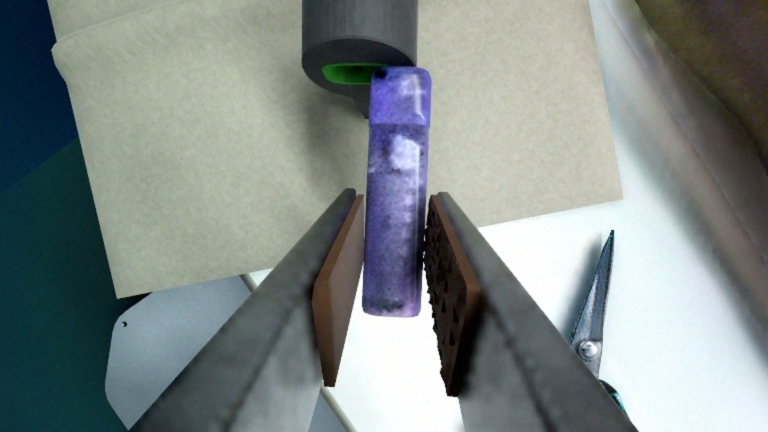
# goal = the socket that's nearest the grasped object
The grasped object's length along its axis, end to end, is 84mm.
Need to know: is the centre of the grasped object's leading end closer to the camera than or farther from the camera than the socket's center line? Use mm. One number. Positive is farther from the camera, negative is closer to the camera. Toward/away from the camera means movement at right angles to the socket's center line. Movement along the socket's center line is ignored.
-4
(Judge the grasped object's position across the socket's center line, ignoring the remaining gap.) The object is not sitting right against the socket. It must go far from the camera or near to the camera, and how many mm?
Far from the camera, by 4 mm.
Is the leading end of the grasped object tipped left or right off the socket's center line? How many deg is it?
1° right
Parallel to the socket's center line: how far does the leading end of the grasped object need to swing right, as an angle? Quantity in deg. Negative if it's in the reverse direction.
-1
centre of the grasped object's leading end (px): [401, 73]
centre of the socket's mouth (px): [360, 74]
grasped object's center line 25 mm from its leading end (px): [398, 145]
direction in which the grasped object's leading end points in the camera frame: [0.04, -1.00, -0.03]
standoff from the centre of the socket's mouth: 1 mm
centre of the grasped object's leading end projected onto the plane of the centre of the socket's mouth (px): [401, 70]
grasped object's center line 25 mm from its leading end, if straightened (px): [399, 145]
